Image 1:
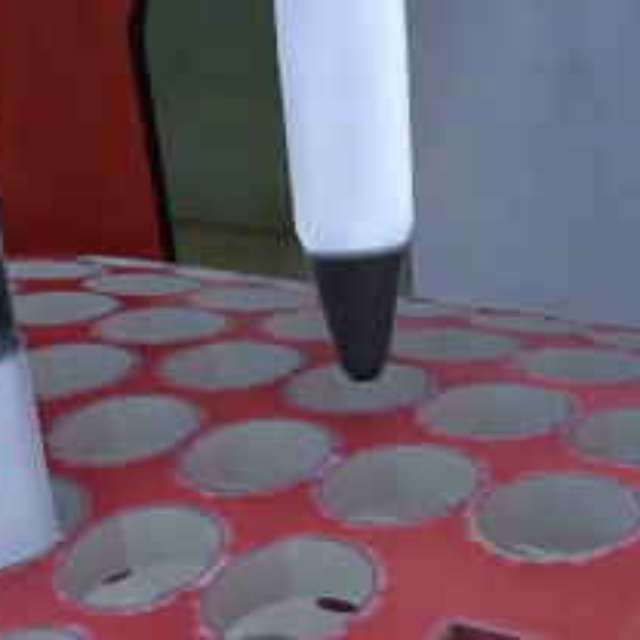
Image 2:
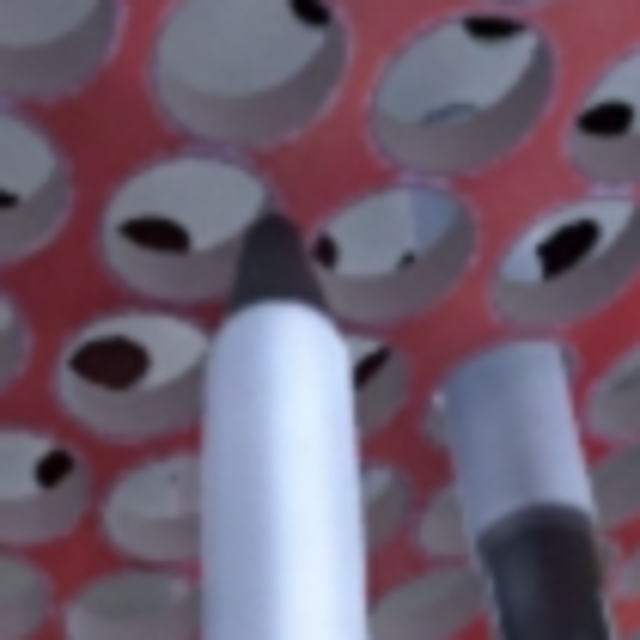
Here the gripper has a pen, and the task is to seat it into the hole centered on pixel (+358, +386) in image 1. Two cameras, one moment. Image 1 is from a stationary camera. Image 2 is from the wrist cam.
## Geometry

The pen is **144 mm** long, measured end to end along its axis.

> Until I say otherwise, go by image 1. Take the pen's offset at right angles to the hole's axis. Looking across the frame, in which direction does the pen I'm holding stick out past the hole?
To the right.
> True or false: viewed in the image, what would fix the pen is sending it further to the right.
False
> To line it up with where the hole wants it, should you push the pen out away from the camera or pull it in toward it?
Push out
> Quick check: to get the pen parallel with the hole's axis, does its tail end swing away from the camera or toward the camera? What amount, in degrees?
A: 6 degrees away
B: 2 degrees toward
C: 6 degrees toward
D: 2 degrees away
C
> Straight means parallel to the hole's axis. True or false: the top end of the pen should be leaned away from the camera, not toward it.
False
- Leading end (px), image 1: [364, 378]
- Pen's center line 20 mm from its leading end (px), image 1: [349, 148]
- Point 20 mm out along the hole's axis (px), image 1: [343, 170]
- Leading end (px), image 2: [273, 225]
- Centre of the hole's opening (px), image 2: [188, 231]
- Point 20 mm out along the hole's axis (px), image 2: [219, 432]
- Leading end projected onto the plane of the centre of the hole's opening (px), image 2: [268, 198]
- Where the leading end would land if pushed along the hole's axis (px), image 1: [366, 409]
